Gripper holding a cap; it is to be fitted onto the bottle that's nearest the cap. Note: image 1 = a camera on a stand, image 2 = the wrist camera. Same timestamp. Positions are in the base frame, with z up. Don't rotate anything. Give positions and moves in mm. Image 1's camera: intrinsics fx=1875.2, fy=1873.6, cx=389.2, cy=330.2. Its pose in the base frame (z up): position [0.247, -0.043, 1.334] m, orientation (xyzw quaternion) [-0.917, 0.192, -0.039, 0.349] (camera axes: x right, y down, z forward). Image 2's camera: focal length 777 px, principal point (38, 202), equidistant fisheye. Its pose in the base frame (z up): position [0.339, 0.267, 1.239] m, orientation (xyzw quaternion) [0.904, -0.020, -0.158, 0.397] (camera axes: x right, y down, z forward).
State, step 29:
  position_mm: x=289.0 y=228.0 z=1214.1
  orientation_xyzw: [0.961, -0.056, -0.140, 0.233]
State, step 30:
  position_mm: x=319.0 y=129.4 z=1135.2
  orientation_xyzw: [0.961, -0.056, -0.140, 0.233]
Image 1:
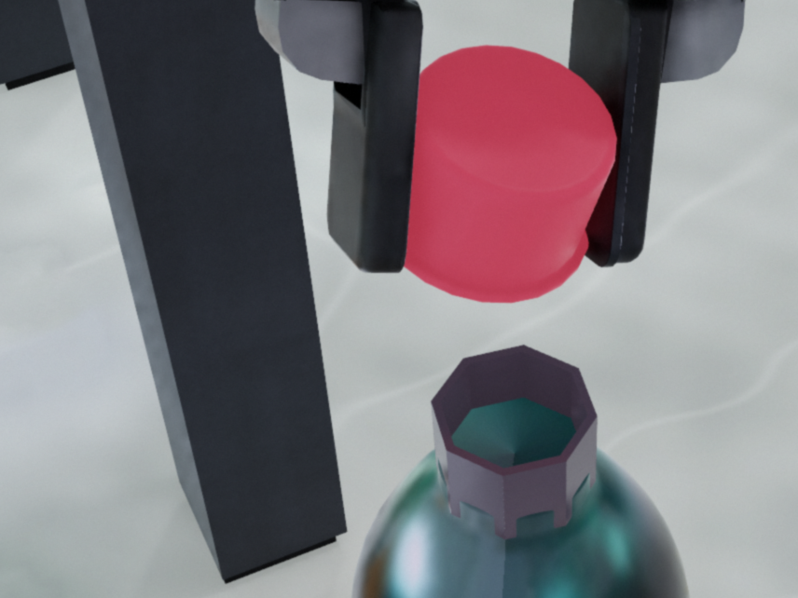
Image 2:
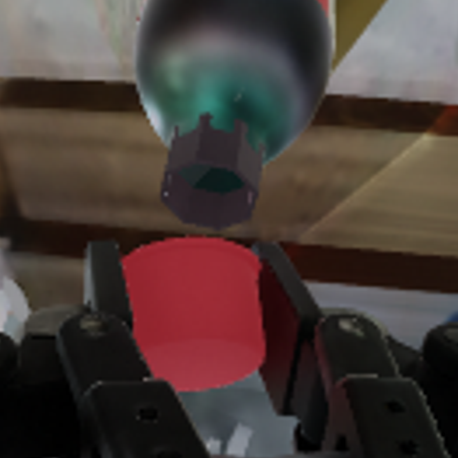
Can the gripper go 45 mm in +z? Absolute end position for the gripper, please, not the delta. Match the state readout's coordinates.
x=319.0 y=129.4 z=1180.2
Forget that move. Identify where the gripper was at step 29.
x=289.0 y=228.0 z=1214.1
